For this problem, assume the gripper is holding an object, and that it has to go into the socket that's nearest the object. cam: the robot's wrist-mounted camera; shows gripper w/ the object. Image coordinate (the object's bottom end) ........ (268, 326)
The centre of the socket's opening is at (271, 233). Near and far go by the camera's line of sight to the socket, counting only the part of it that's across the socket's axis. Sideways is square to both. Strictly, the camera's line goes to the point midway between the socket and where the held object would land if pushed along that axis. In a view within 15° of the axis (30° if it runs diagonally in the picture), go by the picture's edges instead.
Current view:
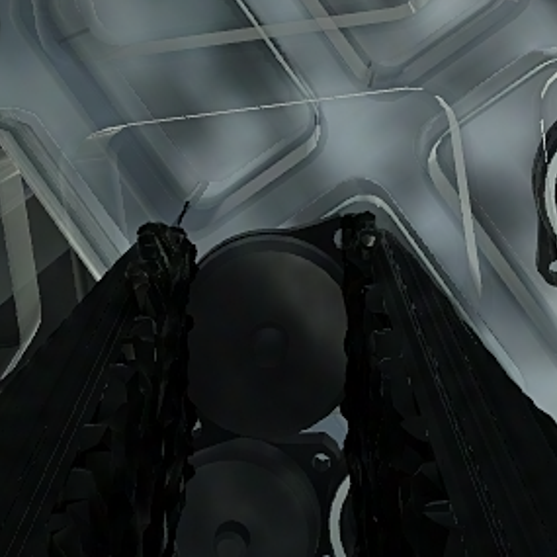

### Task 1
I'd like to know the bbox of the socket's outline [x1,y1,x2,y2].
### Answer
[58, 81, 491, 379]
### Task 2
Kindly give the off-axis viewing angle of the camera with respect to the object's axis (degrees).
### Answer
13 deg
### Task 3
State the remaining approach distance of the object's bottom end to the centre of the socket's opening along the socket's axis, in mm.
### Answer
4.9 mm
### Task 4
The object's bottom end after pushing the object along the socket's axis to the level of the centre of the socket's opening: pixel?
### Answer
(275, 308)
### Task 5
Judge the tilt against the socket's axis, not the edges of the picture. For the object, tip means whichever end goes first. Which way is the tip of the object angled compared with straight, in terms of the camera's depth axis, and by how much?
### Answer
Away from the camera, 10°
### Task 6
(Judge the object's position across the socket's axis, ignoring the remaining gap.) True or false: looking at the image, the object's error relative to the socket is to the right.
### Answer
True
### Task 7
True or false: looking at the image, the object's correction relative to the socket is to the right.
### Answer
False
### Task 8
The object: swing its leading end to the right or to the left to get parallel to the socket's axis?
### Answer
right
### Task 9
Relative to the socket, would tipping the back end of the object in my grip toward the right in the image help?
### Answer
No
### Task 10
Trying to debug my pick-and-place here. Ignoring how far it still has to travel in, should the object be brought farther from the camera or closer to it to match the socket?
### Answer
Closer
